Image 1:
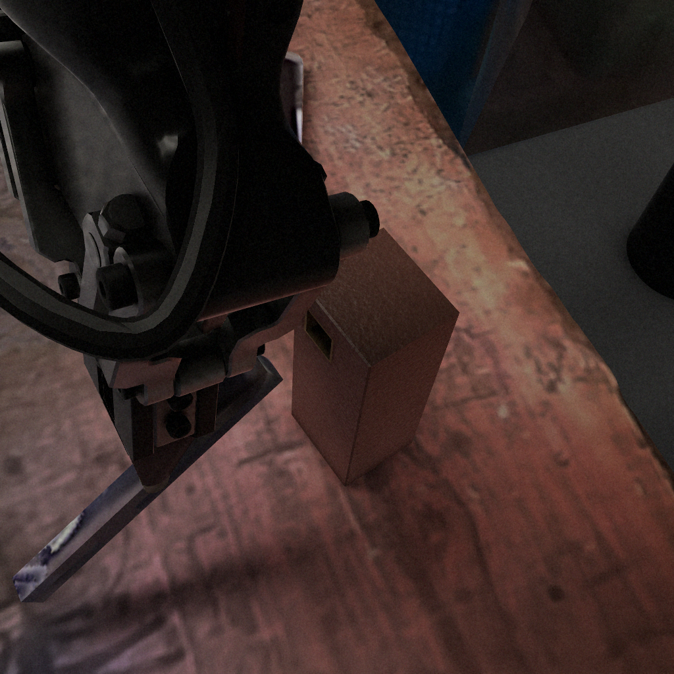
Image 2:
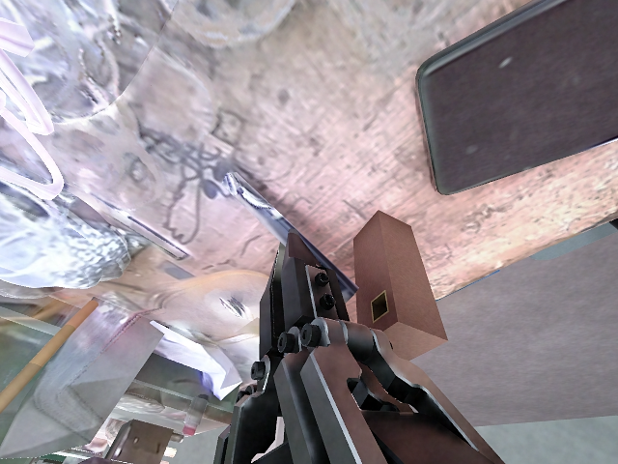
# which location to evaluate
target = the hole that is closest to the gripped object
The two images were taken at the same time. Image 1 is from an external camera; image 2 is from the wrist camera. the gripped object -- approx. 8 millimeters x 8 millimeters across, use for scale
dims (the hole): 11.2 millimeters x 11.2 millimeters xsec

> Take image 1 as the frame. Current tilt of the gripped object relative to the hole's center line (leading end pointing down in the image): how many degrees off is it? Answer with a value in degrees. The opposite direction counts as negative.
-13
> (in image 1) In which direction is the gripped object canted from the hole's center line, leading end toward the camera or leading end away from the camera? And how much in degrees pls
toward, 29°
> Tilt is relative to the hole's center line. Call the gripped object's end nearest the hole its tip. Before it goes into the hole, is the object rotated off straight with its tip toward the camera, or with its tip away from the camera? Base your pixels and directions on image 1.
It's rotated with its tip toward the camera.
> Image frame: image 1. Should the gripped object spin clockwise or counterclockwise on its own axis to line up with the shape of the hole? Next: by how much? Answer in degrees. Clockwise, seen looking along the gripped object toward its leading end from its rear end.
clockwise, 9°
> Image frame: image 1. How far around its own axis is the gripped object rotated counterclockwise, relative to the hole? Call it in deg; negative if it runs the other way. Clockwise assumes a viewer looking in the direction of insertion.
9
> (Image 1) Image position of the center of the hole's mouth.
[318, 335]
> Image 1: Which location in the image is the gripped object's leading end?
[268, 365]
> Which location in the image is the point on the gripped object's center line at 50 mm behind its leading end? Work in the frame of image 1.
[137, 487]
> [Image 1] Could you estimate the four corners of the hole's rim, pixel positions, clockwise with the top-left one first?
[307, 309], [331, 339], [329, 360], [306, 330]
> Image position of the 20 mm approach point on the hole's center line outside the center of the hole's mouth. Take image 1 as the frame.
[255, 371]
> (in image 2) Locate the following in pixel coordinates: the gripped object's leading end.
[352, 296]
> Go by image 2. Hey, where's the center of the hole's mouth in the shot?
[379, 306]
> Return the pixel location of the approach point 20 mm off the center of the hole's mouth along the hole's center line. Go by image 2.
[345, 293]
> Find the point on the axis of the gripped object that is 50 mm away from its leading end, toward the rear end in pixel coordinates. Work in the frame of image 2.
[282, 229]
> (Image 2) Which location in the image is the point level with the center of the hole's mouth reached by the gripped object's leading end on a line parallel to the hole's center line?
[378, 306]
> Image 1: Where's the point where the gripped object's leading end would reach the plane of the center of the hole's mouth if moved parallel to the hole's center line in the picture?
[318, 335]
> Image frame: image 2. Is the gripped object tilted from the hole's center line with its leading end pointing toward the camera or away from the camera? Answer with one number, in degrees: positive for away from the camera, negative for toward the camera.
-22
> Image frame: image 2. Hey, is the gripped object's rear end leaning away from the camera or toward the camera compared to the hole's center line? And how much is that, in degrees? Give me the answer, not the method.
away, 22°
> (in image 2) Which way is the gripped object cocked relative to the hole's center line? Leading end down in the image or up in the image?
down
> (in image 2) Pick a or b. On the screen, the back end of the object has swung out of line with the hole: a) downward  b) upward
b
